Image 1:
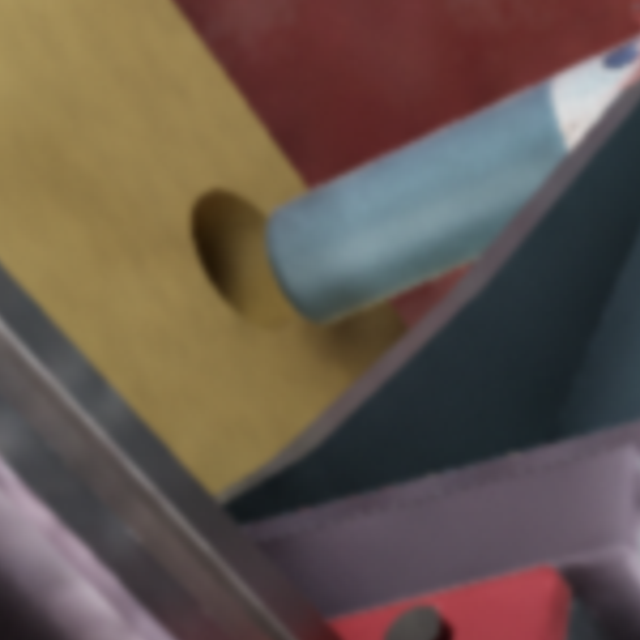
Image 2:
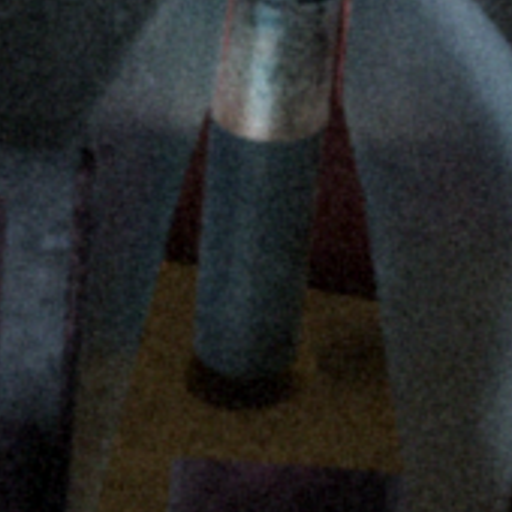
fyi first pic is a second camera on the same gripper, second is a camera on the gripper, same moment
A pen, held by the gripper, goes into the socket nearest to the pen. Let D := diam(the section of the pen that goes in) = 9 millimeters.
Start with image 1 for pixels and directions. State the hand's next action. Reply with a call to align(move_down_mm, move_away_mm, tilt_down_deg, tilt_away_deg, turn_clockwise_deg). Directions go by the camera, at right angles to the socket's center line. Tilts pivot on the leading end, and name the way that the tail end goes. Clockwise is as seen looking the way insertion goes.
align(-2.3, 3.3, -8, -7, 0)
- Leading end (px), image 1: (293, 268)
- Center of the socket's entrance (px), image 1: (247, 259)
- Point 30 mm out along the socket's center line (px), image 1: (585, 39)
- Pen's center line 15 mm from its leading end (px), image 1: (488, 181)
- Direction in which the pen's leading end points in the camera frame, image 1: [-0.89, 0.42, 0.17]
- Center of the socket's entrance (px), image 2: (249, 370)
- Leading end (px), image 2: (245, 353)
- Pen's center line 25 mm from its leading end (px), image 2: (271, 82)
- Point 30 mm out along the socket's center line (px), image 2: (211, 55)
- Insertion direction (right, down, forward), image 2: [0.09, 0.88, 0.47]
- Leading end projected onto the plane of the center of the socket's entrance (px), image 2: (250, 398)
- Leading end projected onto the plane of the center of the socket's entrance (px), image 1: (244, 301)
